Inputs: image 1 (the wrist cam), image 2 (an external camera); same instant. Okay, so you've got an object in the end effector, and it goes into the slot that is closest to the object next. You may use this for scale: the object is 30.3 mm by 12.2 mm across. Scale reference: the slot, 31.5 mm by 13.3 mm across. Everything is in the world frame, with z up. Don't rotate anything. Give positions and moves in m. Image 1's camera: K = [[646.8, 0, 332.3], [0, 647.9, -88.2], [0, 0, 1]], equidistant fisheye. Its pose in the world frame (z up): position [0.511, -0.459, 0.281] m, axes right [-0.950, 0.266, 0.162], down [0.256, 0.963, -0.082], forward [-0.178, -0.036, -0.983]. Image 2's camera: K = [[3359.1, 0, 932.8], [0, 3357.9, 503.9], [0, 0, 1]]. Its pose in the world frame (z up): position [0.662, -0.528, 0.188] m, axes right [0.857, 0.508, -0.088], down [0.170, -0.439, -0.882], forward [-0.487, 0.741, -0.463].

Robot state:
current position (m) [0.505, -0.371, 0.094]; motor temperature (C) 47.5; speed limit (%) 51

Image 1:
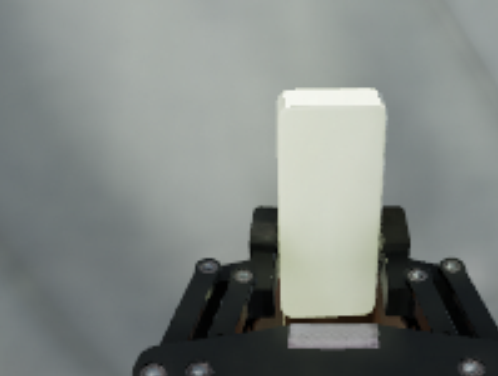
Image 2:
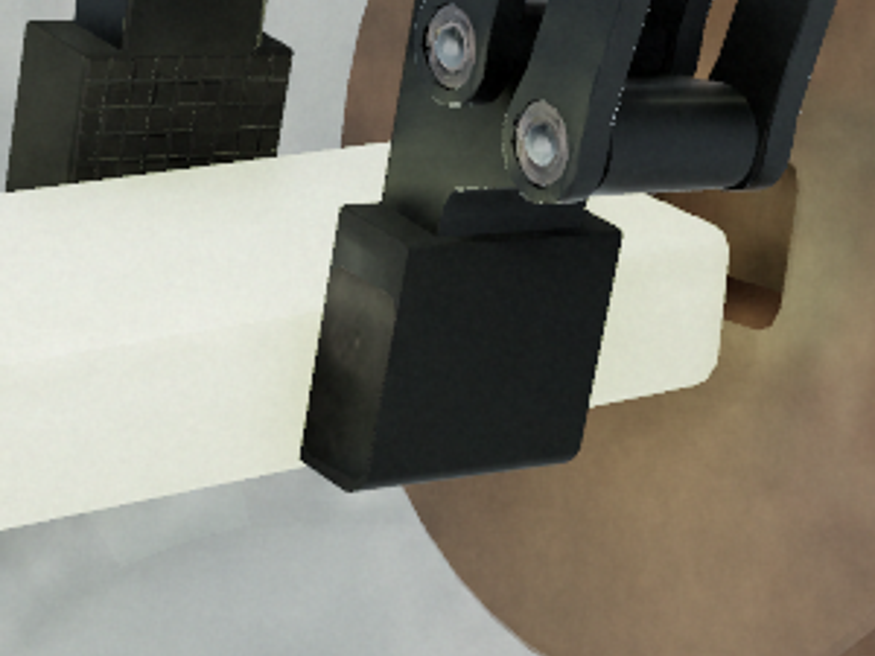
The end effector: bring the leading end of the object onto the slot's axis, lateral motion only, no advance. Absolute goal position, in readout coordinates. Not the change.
[0.504, -0.370, 0.097]

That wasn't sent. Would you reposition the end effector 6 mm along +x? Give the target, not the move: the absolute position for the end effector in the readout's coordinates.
[0.511, -0.371, 0.094]
